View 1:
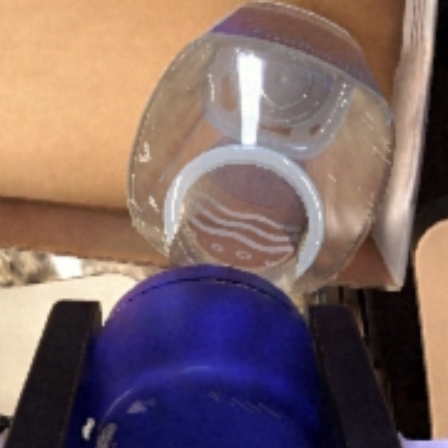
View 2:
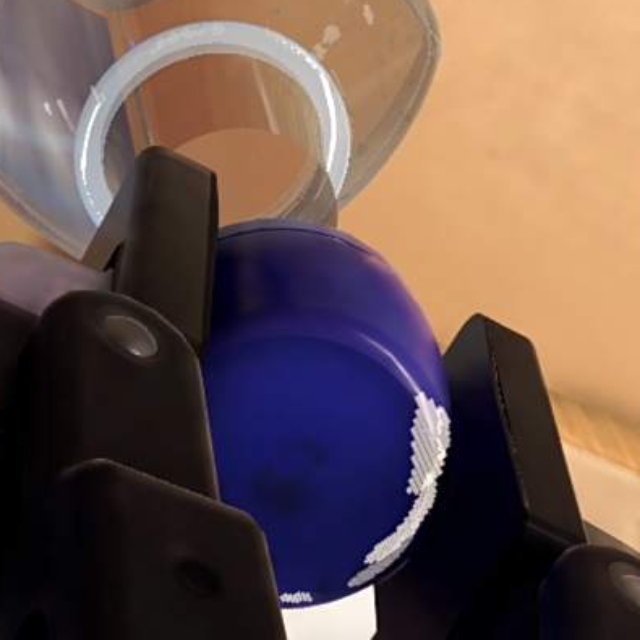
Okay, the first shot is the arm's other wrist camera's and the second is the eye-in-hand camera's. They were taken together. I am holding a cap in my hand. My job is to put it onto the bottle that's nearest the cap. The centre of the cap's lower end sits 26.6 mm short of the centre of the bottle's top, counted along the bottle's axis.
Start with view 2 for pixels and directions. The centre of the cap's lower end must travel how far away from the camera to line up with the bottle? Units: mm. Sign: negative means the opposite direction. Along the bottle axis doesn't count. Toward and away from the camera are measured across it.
-0.5
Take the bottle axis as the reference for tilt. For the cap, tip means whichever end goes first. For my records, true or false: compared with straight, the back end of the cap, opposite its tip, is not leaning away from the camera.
True
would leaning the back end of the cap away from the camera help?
yes
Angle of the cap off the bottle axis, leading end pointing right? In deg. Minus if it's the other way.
4
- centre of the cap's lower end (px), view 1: [205, 349]
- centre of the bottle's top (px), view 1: [231, 265]
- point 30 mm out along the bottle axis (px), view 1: [202, 366]
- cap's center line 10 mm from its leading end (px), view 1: [204, 397]
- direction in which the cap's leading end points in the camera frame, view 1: [0.03, -0.41, 0.91]
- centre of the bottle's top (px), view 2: [235, 224]
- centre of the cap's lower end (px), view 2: [274, 358]
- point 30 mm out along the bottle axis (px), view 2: [280, 373]
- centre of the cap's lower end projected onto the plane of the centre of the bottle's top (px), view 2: [235, 229]
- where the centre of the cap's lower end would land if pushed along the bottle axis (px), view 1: [230, 263]
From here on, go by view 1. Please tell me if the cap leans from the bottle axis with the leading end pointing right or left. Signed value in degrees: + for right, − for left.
-9
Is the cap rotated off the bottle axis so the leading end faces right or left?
left
